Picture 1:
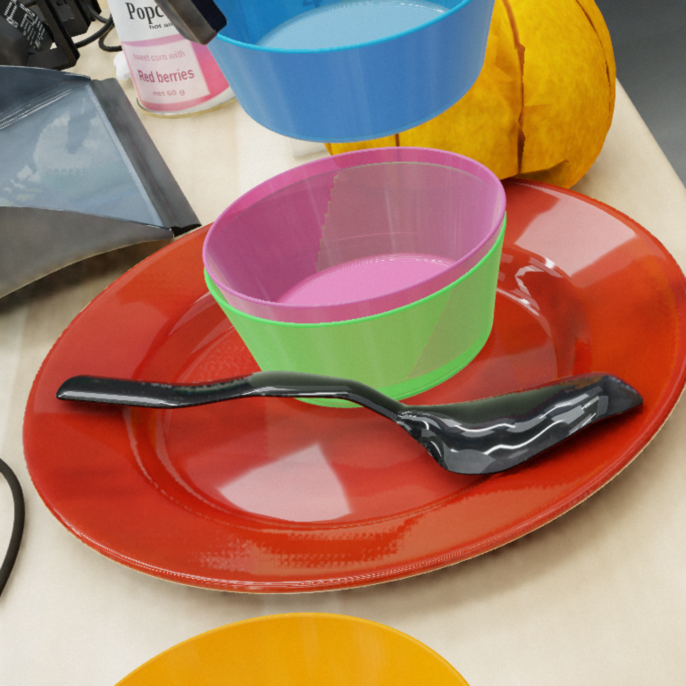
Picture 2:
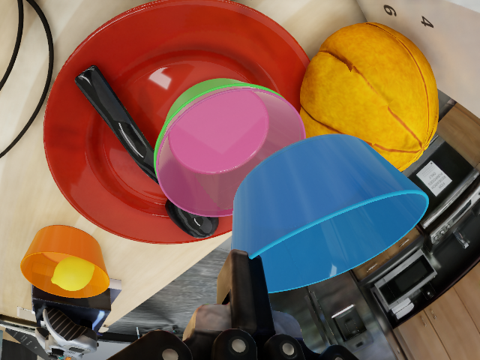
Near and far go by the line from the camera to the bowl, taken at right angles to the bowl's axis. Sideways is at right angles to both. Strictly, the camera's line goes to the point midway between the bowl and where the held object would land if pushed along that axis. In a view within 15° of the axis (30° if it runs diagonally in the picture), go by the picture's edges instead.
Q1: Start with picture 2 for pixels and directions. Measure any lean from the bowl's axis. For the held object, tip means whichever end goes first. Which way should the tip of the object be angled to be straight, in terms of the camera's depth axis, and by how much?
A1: Away from the camera, 4°
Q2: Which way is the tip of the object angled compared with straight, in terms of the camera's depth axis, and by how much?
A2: Toward the camera, 4°
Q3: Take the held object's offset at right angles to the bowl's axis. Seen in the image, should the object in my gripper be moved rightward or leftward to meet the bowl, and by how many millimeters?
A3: Leftward, 32.0 mm
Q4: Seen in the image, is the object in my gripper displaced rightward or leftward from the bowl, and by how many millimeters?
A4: Rightward, 32.0 mm
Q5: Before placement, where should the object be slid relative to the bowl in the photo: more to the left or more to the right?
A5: It should be slid more to the left.
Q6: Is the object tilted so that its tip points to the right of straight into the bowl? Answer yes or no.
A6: yes
